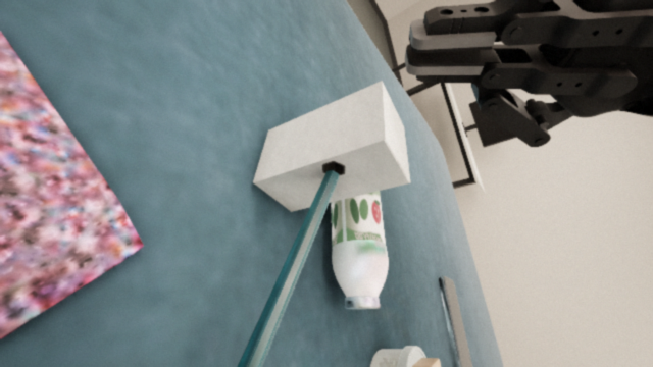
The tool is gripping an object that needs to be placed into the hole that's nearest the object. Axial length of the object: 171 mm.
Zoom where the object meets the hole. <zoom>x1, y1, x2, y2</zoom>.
<zoom>290, 120, 400, 230</zoom>
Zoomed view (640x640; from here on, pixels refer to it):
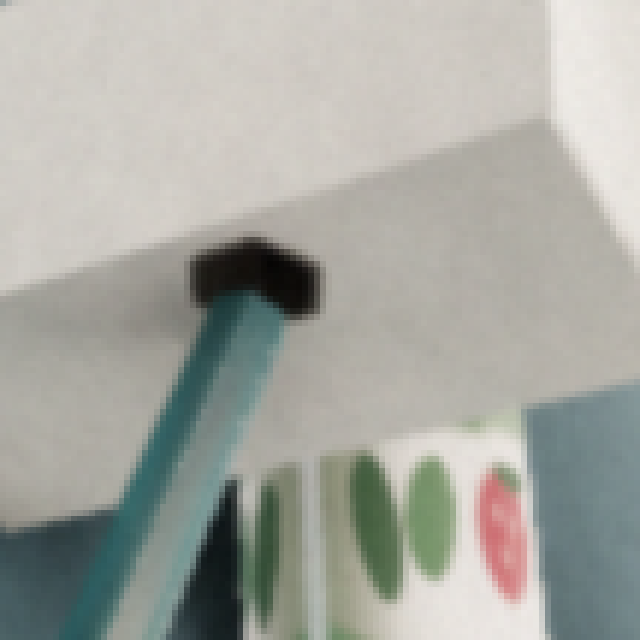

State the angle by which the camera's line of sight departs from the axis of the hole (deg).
52

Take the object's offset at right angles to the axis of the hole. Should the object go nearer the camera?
Yes

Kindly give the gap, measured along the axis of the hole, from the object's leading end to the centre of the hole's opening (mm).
1.6

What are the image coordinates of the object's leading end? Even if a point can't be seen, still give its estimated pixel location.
(250, 316)

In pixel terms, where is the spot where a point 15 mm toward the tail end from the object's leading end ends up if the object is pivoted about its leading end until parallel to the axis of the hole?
(237, 462)

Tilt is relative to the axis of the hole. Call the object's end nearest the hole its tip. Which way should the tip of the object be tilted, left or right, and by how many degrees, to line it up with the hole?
Left, 14 degrees

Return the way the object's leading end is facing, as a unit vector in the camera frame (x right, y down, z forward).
[0.31, -0.71, 0.63]

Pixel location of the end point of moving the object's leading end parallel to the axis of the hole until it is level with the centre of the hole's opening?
(251, 302)

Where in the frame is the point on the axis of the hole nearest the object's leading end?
(254, 299)

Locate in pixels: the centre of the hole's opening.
(256, 285)
